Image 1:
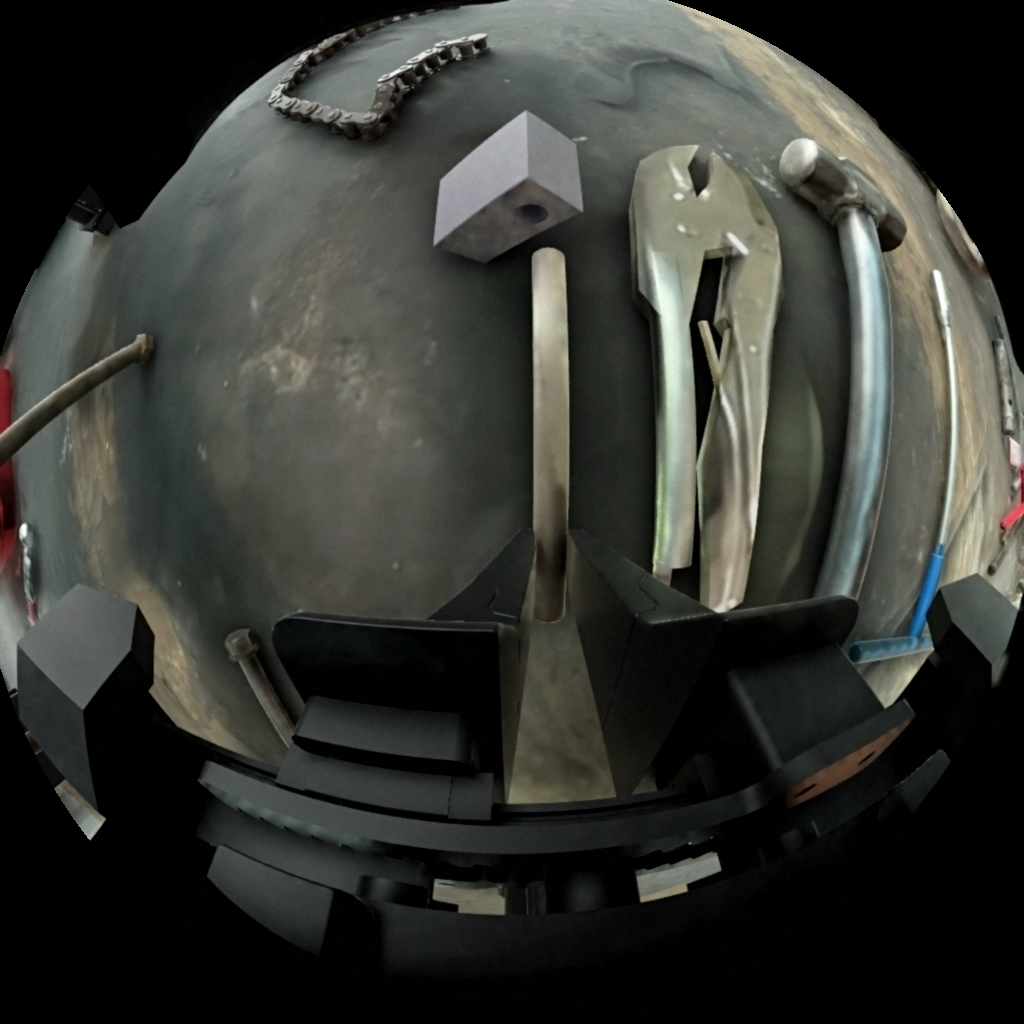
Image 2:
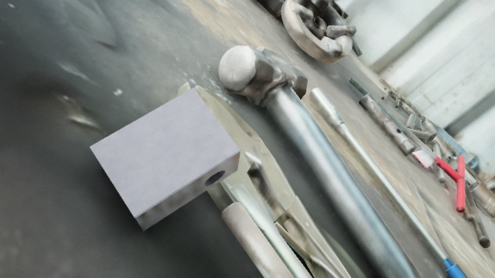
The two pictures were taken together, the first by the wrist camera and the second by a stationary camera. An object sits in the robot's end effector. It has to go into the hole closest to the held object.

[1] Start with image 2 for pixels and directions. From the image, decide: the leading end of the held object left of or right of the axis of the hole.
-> left

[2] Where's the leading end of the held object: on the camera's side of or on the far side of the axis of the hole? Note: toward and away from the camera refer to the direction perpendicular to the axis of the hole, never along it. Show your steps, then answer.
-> Image 2: leading end at (229, 207), hole at (214, 178)
Image 1: leading end at (548, 253), hole at (530, 214)
Let g be the gap along the axis, d the offset away from image 2's camera, and s the offset to the right in image 2
s ≈ -2.0 mm
In image 2 it looks 13.9 mm out along the axis: 0.97 g + 0.26 d = 13.9
In image 1 it looks 5.1 mm across the axis (right is positive): 0.83 d + 0.56 s = 5.1
Solving: g = 12.3 mm, d = 7.5 mm
So: far side
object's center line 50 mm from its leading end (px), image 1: (551, 403)
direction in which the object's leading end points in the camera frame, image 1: [0.00, -0.99, -0.15]
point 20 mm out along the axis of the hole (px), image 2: (241, 216)
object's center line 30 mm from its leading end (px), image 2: (270, 265)
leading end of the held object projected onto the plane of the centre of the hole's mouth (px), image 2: (213, 184)
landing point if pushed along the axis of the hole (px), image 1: (546, 224)
